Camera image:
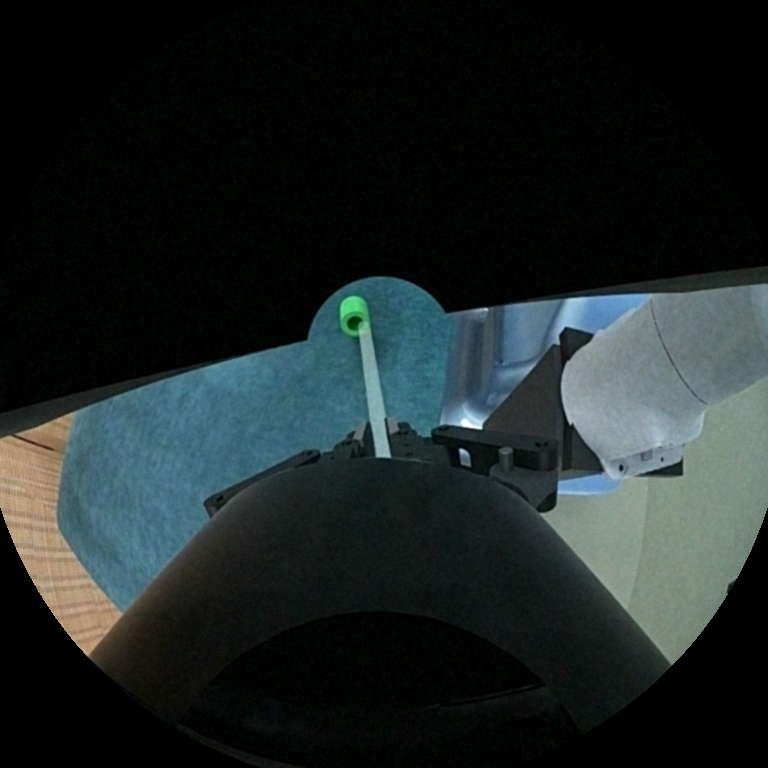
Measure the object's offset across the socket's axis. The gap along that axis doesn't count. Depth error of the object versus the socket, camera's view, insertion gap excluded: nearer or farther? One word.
farther

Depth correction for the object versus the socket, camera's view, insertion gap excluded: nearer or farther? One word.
nearer

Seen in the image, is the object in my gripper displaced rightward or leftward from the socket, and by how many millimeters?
Rightward, 8.0 mm

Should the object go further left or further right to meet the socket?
left
